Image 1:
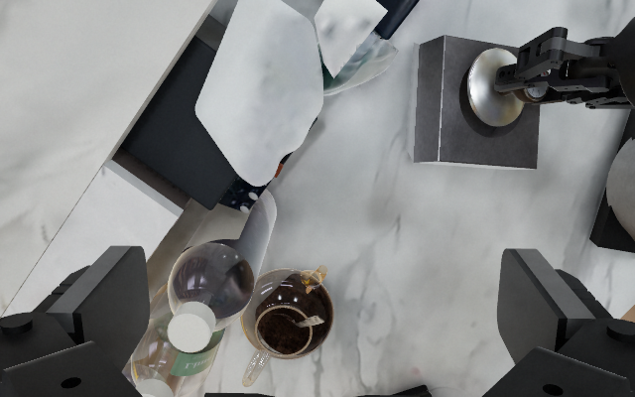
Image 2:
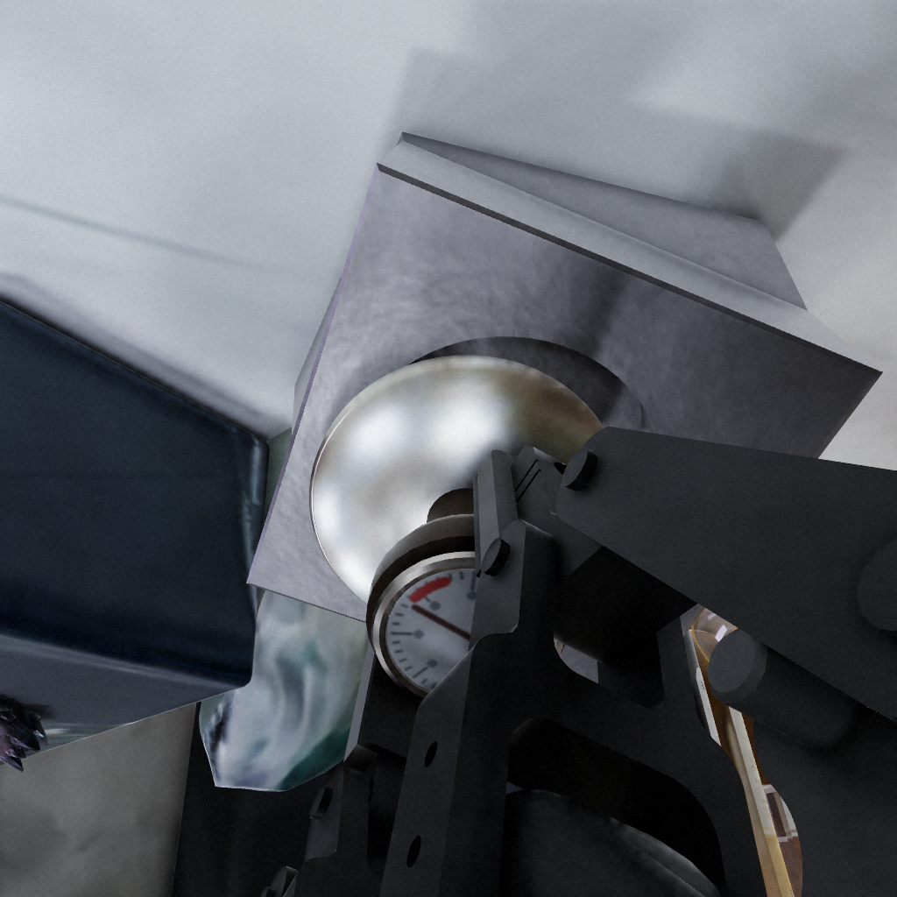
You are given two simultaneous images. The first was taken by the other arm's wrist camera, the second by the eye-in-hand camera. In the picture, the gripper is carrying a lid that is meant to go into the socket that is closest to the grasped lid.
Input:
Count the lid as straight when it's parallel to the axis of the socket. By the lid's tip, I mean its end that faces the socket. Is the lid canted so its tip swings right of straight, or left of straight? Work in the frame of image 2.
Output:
Left

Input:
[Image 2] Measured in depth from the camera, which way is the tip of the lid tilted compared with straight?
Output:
Away from the camera

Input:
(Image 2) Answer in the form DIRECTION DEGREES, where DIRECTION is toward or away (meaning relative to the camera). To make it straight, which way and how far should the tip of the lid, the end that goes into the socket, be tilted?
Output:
toward 5

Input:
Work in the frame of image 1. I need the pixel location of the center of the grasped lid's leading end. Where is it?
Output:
(496, 87)

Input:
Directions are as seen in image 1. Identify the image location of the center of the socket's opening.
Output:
(492, 97)

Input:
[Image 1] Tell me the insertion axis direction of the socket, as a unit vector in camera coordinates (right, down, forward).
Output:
[-0.38, -0.03, 0.92]

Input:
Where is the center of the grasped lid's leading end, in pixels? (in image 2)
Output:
(466, 505)

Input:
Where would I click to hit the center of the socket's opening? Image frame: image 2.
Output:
(502, 485)

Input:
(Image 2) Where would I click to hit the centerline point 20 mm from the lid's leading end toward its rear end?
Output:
(466, 550)

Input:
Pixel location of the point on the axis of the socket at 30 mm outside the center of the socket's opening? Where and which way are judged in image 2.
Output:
(502, 561)

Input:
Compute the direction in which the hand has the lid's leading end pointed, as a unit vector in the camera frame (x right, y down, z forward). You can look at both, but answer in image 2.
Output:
[0.02, -0.40, 0.91]

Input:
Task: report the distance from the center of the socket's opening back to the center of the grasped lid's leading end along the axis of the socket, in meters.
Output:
0.0093

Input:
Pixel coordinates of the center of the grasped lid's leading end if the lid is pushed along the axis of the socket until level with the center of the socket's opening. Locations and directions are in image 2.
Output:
(467, 484)

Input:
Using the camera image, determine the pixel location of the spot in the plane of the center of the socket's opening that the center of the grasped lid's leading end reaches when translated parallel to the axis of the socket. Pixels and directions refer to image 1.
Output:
(490, 89)
